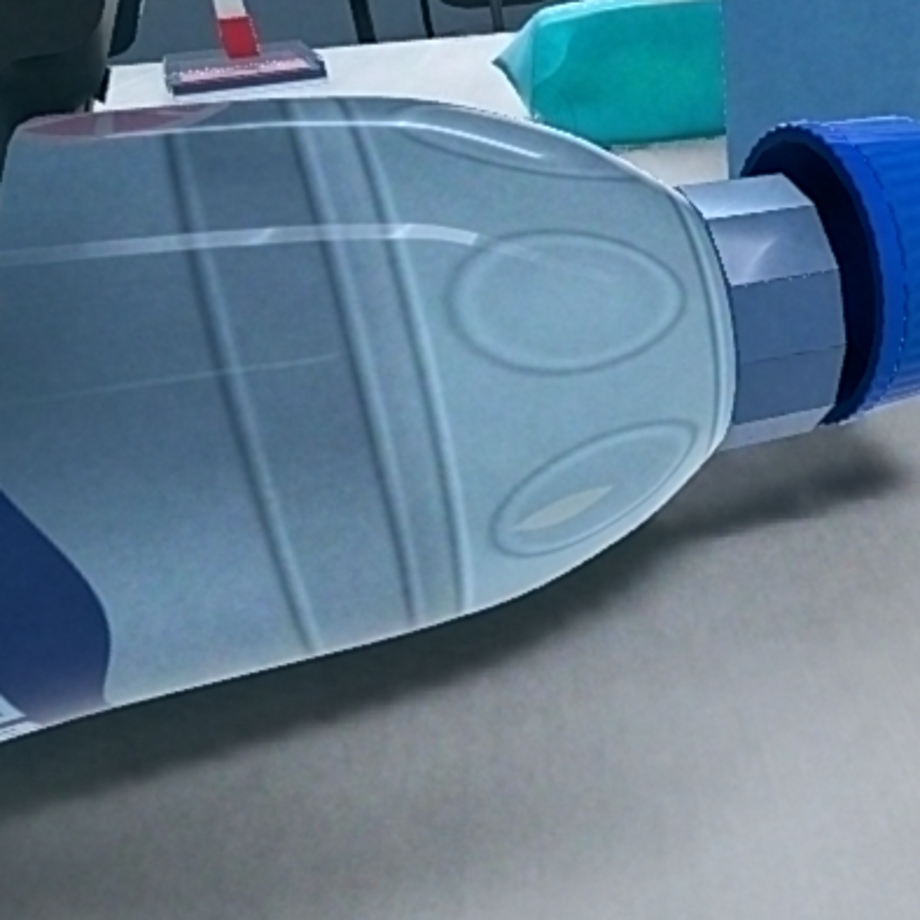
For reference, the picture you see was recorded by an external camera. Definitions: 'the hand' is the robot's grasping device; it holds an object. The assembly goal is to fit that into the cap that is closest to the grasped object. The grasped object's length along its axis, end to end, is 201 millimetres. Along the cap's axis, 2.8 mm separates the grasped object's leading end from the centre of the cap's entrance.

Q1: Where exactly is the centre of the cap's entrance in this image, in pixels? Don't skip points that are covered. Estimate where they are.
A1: (798, 282)

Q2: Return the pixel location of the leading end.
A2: (782, 307)

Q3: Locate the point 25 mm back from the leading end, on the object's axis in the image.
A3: (613, 335)

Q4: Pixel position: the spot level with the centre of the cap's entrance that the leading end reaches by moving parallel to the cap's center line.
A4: (798, 303)

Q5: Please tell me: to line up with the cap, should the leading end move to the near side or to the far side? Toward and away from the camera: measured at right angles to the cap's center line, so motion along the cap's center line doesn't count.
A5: Near side

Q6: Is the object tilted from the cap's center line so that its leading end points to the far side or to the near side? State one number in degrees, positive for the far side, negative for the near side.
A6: -3

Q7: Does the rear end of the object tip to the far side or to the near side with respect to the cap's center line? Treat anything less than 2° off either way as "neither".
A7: Far side

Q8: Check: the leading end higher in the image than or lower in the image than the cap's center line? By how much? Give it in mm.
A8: Lower, 2.8 mm

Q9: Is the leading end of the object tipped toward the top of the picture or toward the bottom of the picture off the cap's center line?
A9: Down

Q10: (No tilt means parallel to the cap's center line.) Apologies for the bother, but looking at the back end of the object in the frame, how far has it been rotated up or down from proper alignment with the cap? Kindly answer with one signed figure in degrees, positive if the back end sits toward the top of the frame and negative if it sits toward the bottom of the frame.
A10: +2°
